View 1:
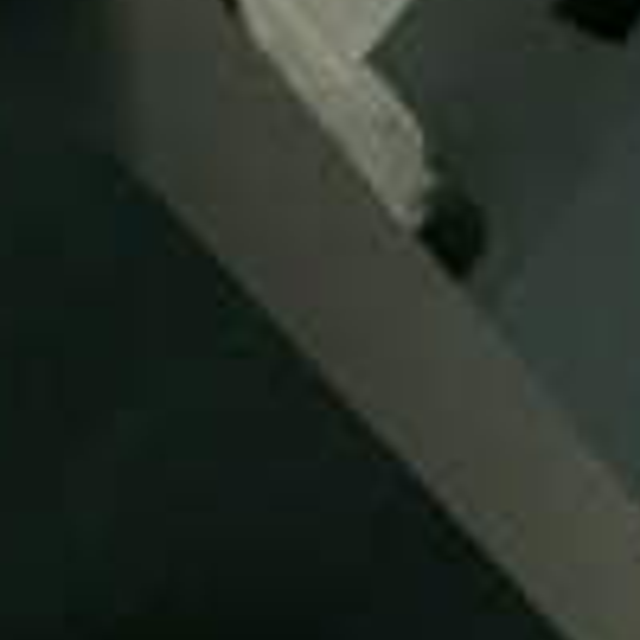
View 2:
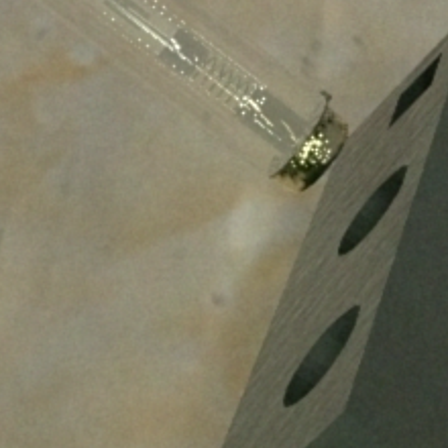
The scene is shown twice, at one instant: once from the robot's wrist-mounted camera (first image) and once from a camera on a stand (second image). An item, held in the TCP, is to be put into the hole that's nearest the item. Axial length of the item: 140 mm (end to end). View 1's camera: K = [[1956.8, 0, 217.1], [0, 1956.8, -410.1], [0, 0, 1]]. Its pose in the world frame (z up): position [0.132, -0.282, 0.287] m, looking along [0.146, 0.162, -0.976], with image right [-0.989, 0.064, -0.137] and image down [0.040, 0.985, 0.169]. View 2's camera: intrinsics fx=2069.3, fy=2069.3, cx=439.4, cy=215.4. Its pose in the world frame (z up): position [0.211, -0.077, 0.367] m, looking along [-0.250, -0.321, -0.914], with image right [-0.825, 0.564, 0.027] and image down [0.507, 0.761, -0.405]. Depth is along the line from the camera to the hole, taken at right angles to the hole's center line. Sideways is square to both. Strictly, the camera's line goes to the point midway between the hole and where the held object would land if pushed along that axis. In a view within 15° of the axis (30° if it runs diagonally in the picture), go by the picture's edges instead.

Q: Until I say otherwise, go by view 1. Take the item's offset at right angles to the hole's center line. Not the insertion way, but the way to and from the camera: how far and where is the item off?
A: 1.6 mm too close to the camera
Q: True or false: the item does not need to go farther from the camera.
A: False
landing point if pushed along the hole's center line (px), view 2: [380, 202]
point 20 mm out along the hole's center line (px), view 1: [329, 137]
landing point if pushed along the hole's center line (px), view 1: [429, 251]
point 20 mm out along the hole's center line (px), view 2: [263, 126]
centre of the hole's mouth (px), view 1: [418, 245]
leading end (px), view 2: [327, 163]
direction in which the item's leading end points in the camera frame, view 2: [0.77, 0.59, 0.25]
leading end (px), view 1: [388, 200]
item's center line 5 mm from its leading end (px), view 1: [365, 174]
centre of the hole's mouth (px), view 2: [373, 210]
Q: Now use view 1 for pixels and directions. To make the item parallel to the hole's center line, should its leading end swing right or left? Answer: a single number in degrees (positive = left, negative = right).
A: 0
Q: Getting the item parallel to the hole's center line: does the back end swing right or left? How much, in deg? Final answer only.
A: 0 degrees
